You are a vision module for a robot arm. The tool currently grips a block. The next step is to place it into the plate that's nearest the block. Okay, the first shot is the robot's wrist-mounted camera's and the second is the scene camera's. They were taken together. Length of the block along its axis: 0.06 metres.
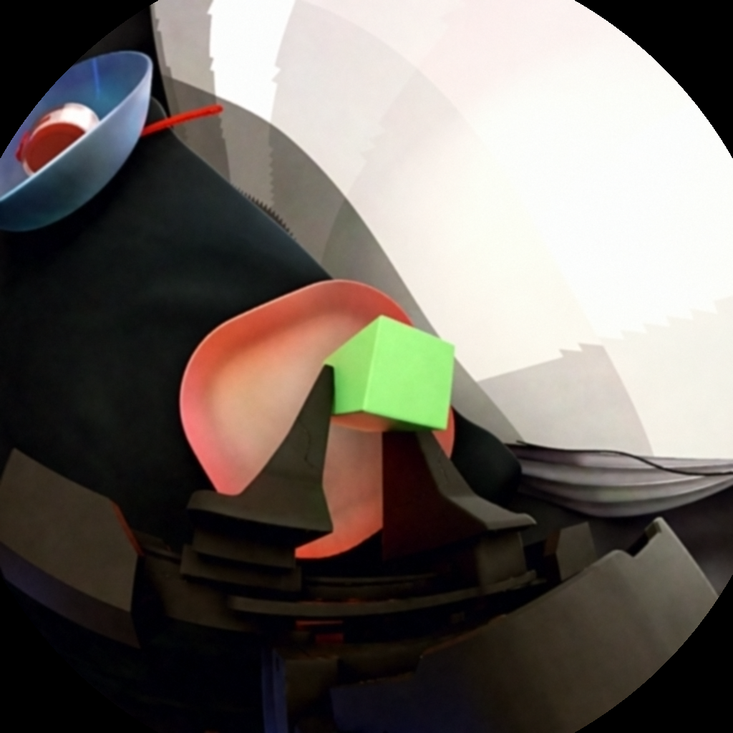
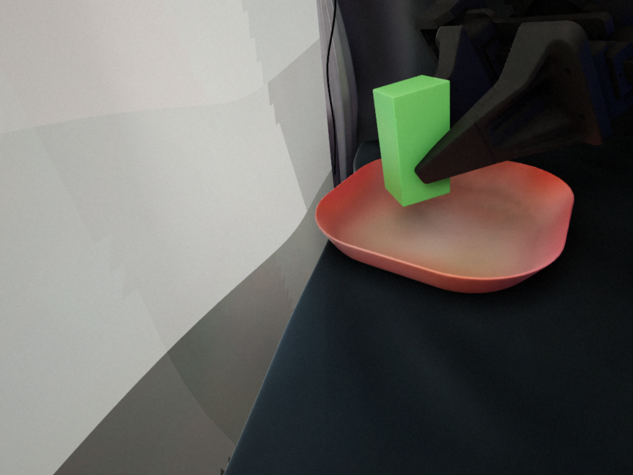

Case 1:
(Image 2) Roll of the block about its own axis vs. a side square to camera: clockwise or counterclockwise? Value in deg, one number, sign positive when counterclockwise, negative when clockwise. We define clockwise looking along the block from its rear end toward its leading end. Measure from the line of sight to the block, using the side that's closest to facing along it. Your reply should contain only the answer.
23

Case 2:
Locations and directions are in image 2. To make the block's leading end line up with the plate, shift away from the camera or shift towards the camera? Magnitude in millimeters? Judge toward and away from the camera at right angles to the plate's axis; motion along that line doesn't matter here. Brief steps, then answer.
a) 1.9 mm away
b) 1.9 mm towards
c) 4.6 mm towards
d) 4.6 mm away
Image 2: leading end at (415, 190), plate at (436, 196)
Image 1: leading end at (345, 396), plate at (332, 420)
Let g be the gap along the axis, d the offset away from image 2's camera, and s the offset to the right in image 2
s ≈ -11.9 mm
In image 2 it looks 3.2 mm out along the axis: 0.88 g + 0.47 d + 0.02 s = 3.2
In image 1 it looks 3.4 mm out along the axis: 0.26 g + 0.84 d - 0.47 s = 3.4
Solving: g = 6.4 mm, d = -4.6 mm
So: d

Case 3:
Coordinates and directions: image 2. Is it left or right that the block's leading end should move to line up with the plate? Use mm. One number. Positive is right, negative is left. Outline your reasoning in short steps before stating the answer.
Leading end at (415, 190), plate at (436, 196)
Gap along the axis ≈ 6.3 mm
Pushed straight in, it lands at (415, 199)
Its miss has a component of 20.5 px left
Scale that way ≈ 1.72 px/mm
Offset = 20.5 / 1.72 = 11.9 mm
So: 11.9
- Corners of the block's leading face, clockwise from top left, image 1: (323, 359), (377, 376), (366, 431), (310, 418)
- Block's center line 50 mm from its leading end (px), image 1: (398, 379)
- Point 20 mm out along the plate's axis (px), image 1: (344, 423)
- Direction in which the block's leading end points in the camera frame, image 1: [-0.41, 0.20, 0.89]
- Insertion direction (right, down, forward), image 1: [-0.37, 0.12, 0.92]
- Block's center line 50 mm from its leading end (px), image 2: (409, 105)
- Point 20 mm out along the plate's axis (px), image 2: (438, 165)
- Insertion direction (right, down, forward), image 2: [0.14, 0.81, 0.56]
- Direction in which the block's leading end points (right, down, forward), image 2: [0.23, 0.81, 0.55]
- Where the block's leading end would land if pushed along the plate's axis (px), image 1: (341, 396)

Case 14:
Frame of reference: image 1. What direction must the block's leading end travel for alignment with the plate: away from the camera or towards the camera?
Towards

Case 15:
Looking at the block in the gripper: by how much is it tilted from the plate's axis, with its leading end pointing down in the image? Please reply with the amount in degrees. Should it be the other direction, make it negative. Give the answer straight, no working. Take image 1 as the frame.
5
